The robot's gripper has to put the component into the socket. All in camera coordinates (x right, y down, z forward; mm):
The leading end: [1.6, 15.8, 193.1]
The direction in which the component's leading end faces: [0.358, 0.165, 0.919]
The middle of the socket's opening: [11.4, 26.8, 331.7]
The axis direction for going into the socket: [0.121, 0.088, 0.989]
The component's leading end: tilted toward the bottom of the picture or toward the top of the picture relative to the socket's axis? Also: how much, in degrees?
Down, 5°

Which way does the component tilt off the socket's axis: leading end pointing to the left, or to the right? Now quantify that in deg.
Right, 14°

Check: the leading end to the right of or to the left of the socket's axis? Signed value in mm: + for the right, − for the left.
7

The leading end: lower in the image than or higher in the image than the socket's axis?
Lower
